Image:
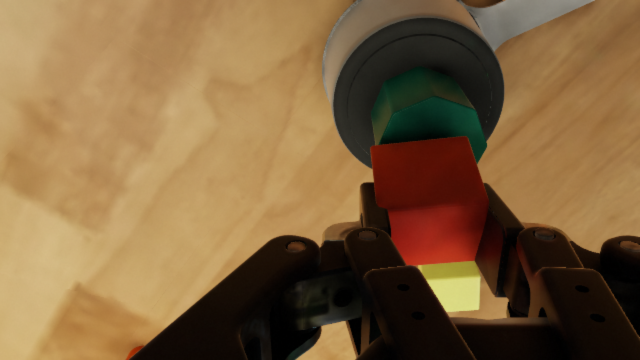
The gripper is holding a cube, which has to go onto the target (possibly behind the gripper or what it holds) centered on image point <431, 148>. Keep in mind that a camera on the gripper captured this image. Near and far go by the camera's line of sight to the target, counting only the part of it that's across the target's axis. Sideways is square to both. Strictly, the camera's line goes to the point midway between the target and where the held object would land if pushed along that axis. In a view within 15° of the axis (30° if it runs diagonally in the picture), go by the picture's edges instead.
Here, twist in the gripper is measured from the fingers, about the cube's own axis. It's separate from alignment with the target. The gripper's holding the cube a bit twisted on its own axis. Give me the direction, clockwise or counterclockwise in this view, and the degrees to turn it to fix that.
Clockwise, 7°
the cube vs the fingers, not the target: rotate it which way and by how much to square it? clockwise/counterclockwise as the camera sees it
clockwise, 7°
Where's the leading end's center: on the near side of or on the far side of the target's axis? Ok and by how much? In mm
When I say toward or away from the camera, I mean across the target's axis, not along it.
Far side, 4.7 mm
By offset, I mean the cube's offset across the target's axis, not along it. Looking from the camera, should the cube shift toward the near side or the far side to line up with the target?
Near side
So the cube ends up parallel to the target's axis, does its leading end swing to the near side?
No
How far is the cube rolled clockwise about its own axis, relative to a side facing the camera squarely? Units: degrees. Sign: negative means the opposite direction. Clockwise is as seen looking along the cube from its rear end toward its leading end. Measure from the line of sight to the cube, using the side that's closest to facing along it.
8
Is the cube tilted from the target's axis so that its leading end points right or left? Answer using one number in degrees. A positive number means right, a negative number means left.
4
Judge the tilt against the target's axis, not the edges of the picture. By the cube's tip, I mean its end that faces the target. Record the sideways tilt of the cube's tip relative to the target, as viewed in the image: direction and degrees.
Right, 4°
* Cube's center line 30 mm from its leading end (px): [431, 231]
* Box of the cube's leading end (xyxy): [369, 133, 467, 202]
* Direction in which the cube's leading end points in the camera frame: [0.02, -0.66, 0.75]
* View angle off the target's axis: 27°
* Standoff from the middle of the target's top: 4.0 mm
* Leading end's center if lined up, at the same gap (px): [433, 153]
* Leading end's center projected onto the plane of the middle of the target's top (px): [417, 165]
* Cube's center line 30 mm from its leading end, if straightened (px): [432, 215]
